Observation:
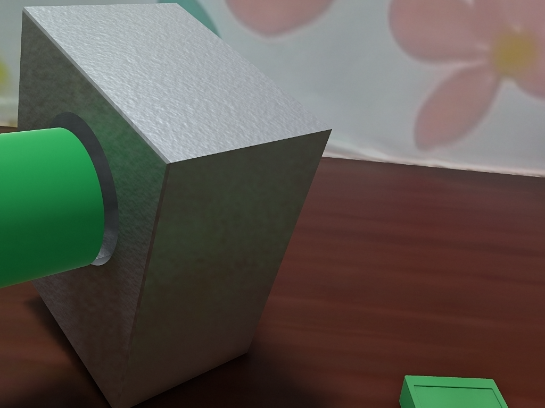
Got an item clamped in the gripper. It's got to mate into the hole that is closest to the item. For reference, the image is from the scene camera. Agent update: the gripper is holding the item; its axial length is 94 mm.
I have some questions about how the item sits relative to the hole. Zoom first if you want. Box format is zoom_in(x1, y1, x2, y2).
zoom_in(0, 30, 340, 370)
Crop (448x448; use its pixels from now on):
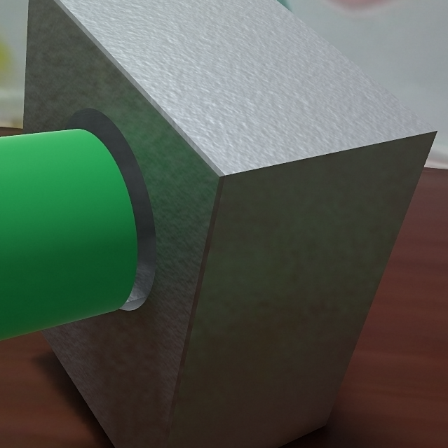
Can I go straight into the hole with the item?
No. Swing the item's tail end 2 deg toward the bottom of the picture and 2 deg further from the camera, pivoting on its leading end. Then push it straight in.
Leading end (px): (90, 221)
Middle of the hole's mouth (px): (104, 211)
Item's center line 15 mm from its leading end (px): (25, 233)
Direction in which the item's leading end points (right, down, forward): [0.73, -0.18, 0.66]
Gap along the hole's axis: 3.3 mm
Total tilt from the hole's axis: 3 deg
